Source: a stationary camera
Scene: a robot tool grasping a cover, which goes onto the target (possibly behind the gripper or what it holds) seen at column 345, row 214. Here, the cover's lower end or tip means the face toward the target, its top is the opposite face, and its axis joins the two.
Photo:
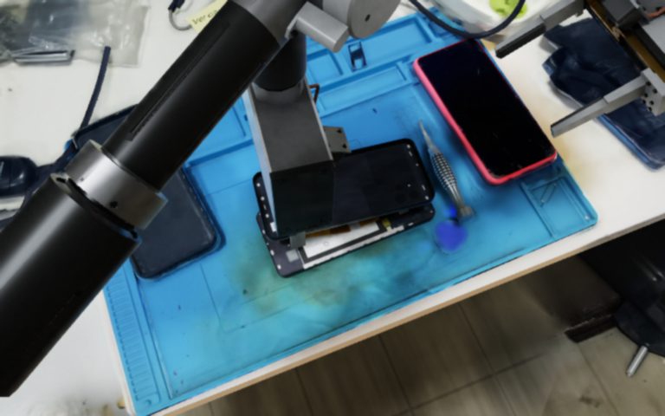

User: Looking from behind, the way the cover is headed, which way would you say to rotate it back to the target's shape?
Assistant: Counterclockwise.

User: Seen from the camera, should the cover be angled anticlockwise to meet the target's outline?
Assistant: Yes
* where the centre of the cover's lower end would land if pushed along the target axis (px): (343, 195)
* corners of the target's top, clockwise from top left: (253, 212), (405, 154), (439, 215), (279, 279)

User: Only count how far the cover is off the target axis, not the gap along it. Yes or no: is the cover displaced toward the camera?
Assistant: No

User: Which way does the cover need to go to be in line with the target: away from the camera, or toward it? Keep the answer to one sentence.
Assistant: It needs to go toward the camera.
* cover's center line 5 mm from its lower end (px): (343, 188)
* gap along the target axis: 9.7 mm

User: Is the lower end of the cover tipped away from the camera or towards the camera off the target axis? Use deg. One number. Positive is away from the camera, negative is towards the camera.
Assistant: -4

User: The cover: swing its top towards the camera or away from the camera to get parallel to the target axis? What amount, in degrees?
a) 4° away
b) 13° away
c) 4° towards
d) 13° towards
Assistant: c
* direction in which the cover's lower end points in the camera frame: [0.01, 0.50, 0.87]

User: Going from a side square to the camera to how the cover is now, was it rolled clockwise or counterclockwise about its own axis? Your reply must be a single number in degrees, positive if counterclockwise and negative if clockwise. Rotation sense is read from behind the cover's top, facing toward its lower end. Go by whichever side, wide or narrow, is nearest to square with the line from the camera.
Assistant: 16
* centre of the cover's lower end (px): (343, 190)
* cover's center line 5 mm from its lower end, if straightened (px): (343, 188)
